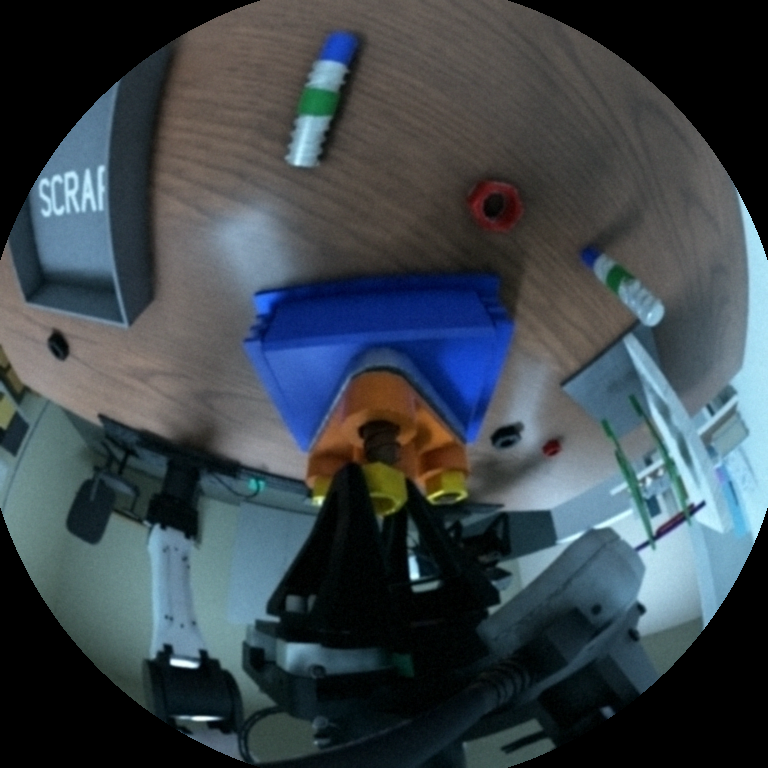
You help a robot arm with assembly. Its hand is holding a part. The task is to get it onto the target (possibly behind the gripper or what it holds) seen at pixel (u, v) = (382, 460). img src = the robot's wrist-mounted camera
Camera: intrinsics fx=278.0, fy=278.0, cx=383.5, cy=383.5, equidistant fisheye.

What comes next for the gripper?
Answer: Swing the part's rear end 3 degrees left and 6 degrees away from the camera, pivoting on its leading end. Move the part 5.6 mm right and 6.1 mm towards the camera. Then guide it straight on.
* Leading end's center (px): (371, 478)
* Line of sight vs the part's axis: 61 degrees
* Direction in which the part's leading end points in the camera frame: [-0.08, -0.66, 0.74]
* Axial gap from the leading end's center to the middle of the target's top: 7.6 mm
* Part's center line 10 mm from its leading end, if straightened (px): (372, 496)
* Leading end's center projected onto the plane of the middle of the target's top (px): (371, 465)
